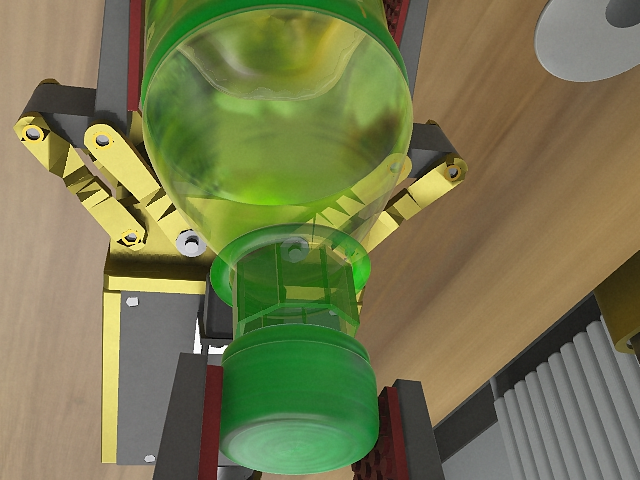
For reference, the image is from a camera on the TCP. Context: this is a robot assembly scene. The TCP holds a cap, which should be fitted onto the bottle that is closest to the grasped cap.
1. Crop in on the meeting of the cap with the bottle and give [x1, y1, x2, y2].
[140, 220, 400, 480]
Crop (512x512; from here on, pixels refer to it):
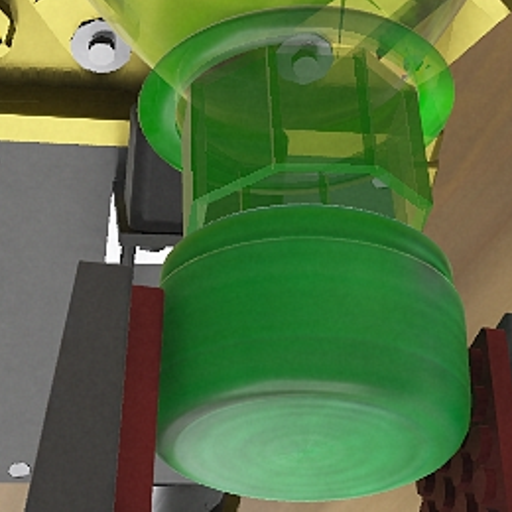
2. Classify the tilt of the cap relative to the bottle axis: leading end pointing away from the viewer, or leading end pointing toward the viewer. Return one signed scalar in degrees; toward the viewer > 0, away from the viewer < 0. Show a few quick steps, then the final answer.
If it were straight, the cap would be seen about 62° from end-on
It's seen about 61° from end-on
Its tail end leans 62 - 61 = 1° toward the viewer, so its leading end points away from the viewer
So: -1
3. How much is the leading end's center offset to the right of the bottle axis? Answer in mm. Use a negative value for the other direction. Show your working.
Leading end at (307, 279), bottle at (307, 228)
Gap along the axis ≈ 3.5 mm
Pushed straight on, it lands at (304, 247)
Its miss has a component of 4.2 px to the left
Scale that way ≈ 10.33 px/mm
Offset = 4.2 / 10.33 = 0.4 mm
So: -0.4
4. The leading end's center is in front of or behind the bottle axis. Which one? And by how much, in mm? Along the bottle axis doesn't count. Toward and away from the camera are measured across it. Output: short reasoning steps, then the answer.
Leading end at (307, 279), bottle at (307, 228)
Gap along the axis ≈ 3.5 mm
Pushed straight on, it lands at (304, 247)
Its miss has a component of 18.1 px away from the viewer
Scale that way ≈ 5.13 px/mm
Offset = 18.1 / 5.13 = 3.5 mm
So: 3.5 mm behind
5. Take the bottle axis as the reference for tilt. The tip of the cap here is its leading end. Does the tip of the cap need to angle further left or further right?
Further left
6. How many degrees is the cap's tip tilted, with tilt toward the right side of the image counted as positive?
4°
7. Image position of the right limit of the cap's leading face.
(452, 276)
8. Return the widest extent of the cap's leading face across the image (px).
291
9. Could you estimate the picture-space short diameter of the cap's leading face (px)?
143
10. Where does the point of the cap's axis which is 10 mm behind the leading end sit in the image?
(306, 376)
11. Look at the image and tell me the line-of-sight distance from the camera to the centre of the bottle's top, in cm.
13.3 cm
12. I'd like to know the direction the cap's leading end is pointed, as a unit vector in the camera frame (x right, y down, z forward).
[-0.01, -0.78, 0.63]
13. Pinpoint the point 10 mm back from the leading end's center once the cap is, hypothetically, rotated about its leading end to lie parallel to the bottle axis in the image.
(314, 376)
